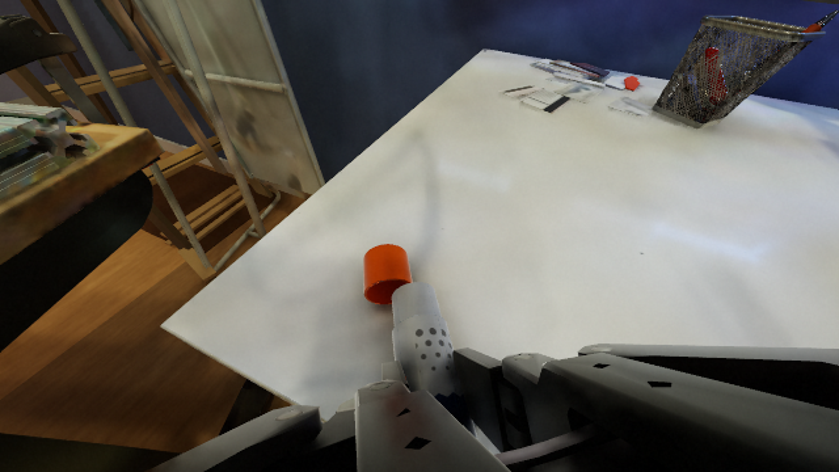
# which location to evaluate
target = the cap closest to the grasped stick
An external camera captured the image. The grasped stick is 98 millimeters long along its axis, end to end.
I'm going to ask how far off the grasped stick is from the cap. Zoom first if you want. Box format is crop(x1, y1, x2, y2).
crop(330, 240, 500, 410)
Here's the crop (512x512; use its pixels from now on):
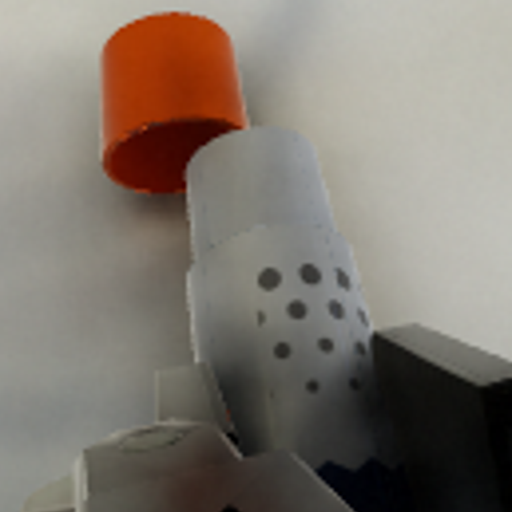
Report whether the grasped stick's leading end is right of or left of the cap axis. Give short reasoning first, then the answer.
Leading end at (251, 168), cap at (178, 158)
Gap along the axis ≈ 4.8 mm
Pushed straight in, it lands at (247, 145)
Its miss has a component of 70.8 px right
Scale that way ≈ 5.56 px/mm
Offset = 70.8 / 5.56 = 12.7 mm
Answer: Right
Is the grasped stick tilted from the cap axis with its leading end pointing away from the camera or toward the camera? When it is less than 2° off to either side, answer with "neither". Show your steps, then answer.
Leading end at (251, 168)
30 mm back along its center line: (282, 335)
If it were straight, that would be at (282, 342)
The difference has a component of 6.7 px toward the camera
At about 2.12 px/mm, that's 6.7 / 2.12 = 3.2 mm
Its rear end leans asin(3.2 / 30) = 6° that way, so its leading end points away from the camera
Answer: Away
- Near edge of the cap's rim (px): (170, 122)
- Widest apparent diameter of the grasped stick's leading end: 133 px
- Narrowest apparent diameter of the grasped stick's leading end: 76 px
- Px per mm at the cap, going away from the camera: 2.8
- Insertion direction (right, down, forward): [-0.17, -0.74, 0.66]
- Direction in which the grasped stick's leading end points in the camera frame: [-0.17, -0.66, 0.73]
